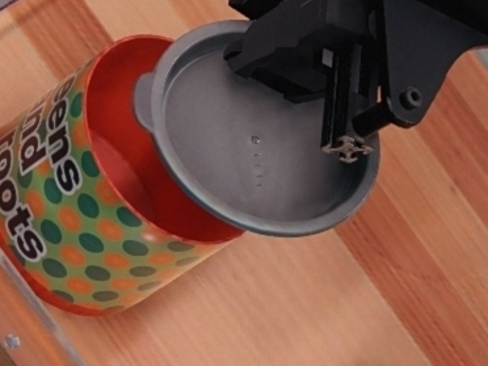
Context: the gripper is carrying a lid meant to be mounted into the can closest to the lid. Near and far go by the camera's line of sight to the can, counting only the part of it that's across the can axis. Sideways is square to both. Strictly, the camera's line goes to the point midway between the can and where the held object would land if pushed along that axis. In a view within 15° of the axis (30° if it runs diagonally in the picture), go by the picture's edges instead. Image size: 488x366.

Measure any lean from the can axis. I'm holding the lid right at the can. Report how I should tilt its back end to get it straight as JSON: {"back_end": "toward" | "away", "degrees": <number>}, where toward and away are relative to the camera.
{"back_end": "away", "degrees": 11}
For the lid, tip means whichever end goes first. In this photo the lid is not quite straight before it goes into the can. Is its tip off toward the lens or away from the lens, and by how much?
Away from the lens, 11°
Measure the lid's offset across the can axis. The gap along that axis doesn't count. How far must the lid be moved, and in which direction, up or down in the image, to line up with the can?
11.8 mm up
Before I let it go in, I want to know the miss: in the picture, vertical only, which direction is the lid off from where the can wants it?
Down
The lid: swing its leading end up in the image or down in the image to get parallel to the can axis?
Up
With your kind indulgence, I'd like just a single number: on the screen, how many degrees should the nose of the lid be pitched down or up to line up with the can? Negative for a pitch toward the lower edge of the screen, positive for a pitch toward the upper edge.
+12°
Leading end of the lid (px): (256, 137)
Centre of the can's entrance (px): (178, 138)
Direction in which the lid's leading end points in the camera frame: [-0.34, 0.50, 0.80]
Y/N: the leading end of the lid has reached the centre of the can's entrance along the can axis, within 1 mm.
No
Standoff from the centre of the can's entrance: 28.8 mm
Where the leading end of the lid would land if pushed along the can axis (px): (192, 180)
